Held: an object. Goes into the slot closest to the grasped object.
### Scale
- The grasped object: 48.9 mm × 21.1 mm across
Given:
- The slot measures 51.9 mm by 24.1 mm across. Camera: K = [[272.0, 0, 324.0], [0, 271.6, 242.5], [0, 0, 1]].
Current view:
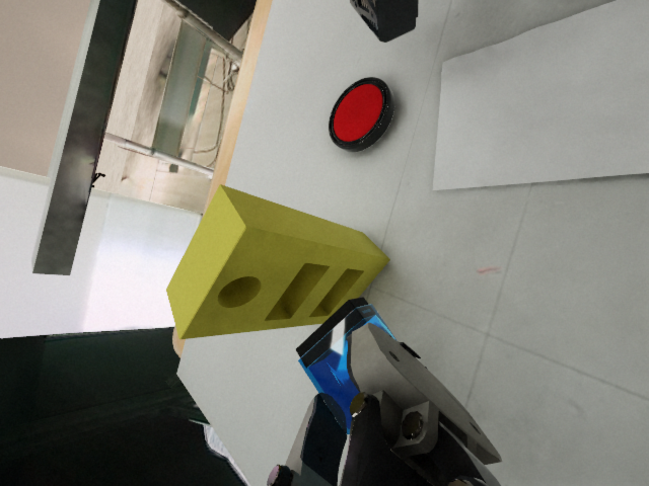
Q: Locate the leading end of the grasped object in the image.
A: [328, 322]
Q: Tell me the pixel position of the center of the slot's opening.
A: [297, 293]
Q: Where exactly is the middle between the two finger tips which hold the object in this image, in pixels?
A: [365, 371]
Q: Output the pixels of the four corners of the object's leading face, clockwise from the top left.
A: [294, 348], [348, 298], [362, 295], [312, 342]
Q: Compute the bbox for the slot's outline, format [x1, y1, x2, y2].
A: [263, 262, 330, 320]
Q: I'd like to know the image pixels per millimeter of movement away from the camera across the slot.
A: 0.8
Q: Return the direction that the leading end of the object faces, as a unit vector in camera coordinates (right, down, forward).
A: [-0.55, -0.72, 0.43]
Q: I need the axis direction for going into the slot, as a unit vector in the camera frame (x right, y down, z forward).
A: [-0.53, -0.62, 0.58]
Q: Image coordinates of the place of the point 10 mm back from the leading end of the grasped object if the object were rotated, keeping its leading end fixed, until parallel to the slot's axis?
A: [338, 336]
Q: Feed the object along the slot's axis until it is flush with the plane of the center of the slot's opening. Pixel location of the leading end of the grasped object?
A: [301, 282]
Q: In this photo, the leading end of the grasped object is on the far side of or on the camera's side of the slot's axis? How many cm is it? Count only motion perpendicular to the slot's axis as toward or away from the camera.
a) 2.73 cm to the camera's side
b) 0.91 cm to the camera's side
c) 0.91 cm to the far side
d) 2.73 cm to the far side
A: b
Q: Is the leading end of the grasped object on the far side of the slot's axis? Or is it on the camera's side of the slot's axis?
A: camera's side
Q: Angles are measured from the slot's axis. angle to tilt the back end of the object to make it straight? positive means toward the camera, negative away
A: +10°
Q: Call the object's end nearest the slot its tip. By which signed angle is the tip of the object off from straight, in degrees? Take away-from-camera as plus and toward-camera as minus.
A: -10°
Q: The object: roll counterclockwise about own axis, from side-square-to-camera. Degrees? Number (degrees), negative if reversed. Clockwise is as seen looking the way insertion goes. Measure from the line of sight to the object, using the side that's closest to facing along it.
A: +32
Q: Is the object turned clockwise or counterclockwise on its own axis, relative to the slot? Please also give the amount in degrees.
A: 2 deg clockwise
